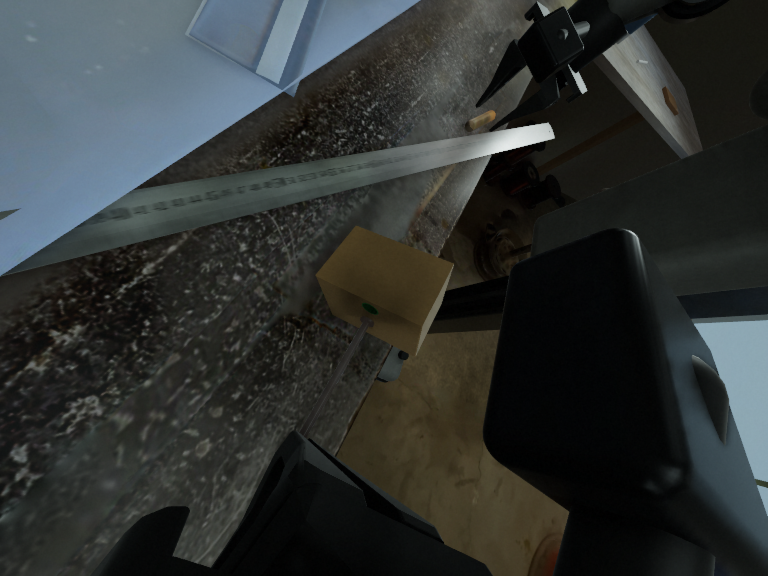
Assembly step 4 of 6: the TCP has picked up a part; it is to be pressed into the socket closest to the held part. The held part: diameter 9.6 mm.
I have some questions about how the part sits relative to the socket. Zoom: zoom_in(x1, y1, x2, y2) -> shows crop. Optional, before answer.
zoom_in(310, 290, 410, 390)
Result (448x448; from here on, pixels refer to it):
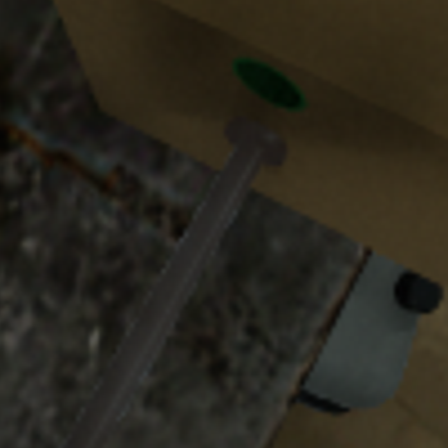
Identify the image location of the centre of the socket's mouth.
[269, 84]
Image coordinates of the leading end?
[262, 131]
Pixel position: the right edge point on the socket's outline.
[301, 105]
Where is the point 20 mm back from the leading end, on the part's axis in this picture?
[192, 255]
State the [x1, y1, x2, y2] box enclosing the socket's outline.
[237, 61, 301, 107]
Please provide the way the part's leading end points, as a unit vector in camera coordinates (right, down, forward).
[0.43, -0.76, 0.49]
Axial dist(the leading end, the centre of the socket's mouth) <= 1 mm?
No
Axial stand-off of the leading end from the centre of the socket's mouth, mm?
5 mm
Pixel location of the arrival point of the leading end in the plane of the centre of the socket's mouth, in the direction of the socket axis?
[280, 102]
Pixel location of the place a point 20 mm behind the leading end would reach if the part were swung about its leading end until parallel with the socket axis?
[185, 253]
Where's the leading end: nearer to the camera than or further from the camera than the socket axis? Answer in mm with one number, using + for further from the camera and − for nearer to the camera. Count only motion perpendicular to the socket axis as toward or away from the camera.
3
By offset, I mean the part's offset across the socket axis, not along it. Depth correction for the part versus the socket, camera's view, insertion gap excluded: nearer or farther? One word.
nearer
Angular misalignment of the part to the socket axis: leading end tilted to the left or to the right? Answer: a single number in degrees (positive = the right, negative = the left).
-3
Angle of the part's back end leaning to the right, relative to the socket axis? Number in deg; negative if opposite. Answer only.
3
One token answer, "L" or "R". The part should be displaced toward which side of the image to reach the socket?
L
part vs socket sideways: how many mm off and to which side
3 mm, right
